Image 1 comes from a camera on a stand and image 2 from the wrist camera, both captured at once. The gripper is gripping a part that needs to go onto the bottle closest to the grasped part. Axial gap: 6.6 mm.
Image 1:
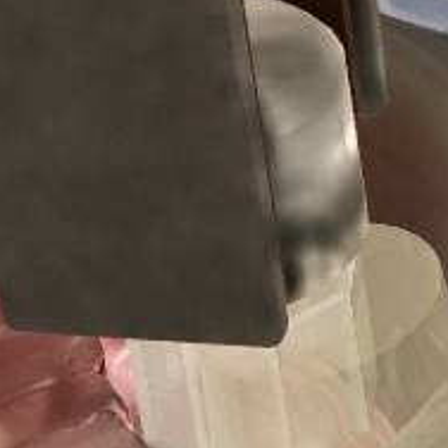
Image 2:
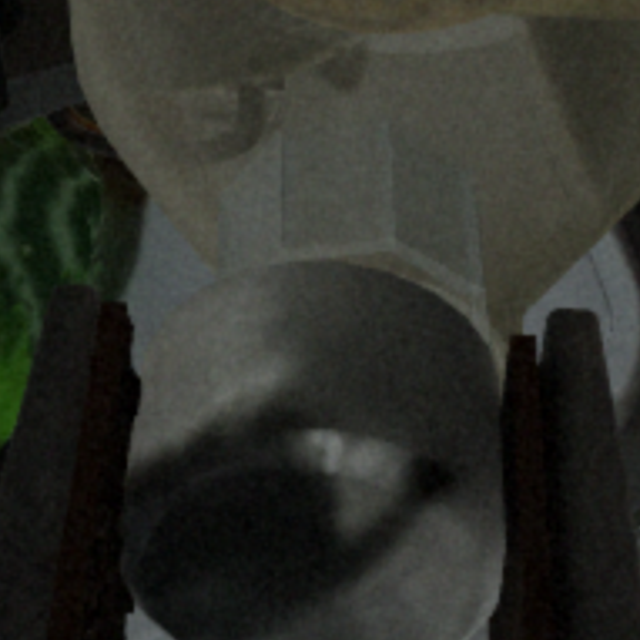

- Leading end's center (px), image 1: (216, 235)
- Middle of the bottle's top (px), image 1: (239, 274)
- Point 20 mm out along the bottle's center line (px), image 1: (210, 101)
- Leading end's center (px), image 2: (318, 393)
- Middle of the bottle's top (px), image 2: (353, 343)
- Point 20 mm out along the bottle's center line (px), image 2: (355, 523)
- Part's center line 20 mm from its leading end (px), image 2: (311, 584)
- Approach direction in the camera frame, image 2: [0.05, -0.64, 0.77]
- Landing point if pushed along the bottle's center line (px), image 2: (319, 338)
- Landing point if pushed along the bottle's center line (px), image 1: (225, 291)

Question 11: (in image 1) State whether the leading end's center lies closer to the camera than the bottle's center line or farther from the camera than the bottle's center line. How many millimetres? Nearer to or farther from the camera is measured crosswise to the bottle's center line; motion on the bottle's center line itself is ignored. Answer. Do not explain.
Closer, 2.6 mm

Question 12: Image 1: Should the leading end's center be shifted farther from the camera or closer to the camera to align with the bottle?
Farther

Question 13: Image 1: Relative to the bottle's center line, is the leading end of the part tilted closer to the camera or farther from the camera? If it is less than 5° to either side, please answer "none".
none

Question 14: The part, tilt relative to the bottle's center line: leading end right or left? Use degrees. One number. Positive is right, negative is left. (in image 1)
0
